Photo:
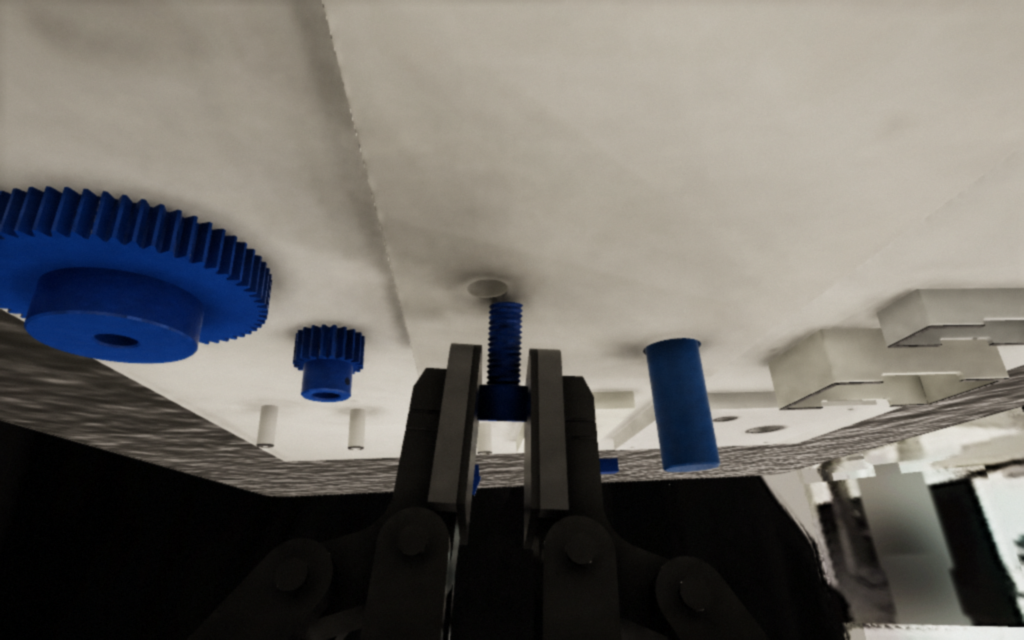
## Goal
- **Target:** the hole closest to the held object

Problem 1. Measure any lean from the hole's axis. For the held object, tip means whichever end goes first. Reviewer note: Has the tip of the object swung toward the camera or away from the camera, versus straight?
The tip has swung 13° toward the camera.
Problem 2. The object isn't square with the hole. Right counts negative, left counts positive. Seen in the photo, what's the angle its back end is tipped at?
4°
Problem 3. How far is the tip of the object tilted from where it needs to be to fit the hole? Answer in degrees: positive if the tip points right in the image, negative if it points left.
+4°
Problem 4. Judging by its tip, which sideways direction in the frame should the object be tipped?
Left
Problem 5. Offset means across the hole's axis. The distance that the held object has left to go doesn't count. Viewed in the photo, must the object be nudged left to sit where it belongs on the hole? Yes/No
Yes
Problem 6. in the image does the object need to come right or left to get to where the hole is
left
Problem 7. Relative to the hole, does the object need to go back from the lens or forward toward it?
Forward toward the lens, 4 mm.
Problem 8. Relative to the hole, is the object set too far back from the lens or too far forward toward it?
Too far back from the lens, 4 mm.
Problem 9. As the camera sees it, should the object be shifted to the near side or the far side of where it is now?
the near side
